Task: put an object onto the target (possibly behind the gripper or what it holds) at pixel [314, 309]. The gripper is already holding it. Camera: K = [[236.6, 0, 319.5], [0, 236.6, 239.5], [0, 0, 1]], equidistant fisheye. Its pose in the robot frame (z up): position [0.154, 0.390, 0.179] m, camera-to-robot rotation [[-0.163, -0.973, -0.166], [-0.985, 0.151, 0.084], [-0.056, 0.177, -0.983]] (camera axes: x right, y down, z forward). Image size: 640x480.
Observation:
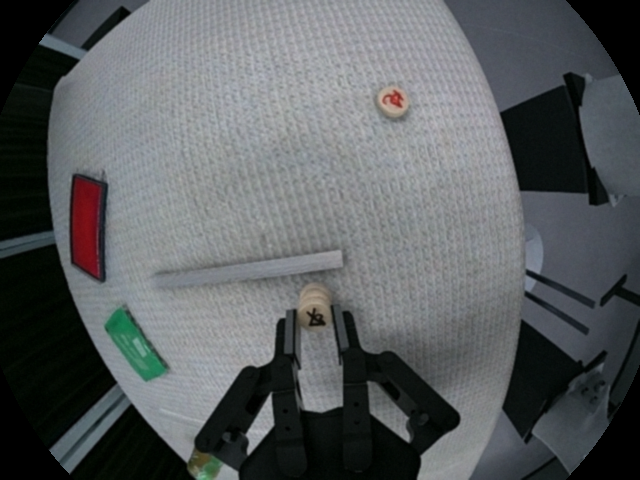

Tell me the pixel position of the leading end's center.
(314,311)
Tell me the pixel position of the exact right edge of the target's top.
(330,311)
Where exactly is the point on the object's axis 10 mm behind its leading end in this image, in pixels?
(314,317)
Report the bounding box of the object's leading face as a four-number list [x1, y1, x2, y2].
[298, 296, 330, 325]
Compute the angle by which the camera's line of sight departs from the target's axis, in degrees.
27°
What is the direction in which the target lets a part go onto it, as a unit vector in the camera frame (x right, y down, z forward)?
[0.06, -0.18, 0.98]
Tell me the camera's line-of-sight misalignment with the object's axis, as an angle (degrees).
27°
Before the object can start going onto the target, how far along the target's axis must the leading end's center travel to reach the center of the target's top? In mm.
2.3 mm
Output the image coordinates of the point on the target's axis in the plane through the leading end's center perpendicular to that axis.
(314,310)
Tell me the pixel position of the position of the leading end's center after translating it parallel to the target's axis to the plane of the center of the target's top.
(314,309)
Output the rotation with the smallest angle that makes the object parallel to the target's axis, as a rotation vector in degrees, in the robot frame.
[-5, 1, 0]
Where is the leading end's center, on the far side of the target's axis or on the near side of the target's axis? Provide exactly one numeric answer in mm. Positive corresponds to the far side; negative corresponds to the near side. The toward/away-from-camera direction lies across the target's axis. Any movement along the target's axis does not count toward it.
0.3
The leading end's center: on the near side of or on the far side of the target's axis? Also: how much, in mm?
far side, 0.3 mm
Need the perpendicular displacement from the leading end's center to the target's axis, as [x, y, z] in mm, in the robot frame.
[0.3, 0.0, 0.0]
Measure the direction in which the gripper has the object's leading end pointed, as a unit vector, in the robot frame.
[0.01, 0.09, -1.00]
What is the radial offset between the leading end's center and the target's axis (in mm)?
0.3 mm
